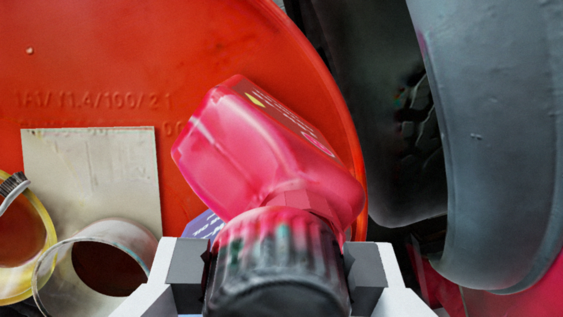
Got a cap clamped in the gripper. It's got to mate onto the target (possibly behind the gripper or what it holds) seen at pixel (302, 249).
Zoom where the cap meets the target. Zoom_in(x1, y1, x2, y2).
zoom_in(160, 47, 430, 317)
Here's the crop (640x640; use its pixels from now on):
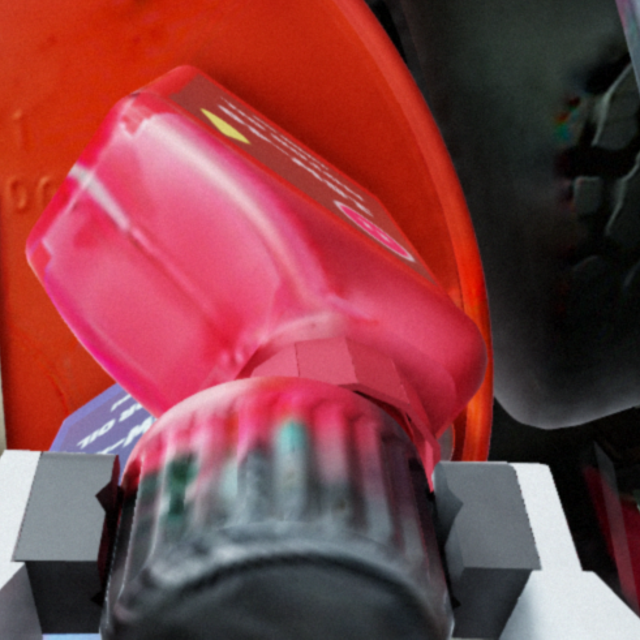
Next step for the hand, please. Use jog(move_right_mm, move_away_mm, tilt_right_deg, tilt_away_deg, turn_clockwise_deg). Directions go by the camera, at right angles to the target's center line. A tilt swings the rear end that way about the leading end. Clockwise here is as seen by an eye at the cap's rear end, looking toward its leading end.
jog(10.5, 13.4, 2, -9, 0)
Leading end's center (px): x=274, y=506
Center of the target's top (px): x=337, y=481
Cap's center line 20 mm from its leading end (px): x=277, y=618
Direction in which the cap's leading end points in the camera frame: [-0.03, -0.42, 0.90]
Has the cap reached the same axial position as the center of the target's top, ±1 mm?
No
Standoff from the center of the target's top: 27.1 mm
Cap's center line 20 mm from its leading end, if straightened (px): x=278, y=597
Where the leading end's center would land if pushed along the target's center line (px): x=270, y=421
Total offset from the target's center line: 17.0 mm
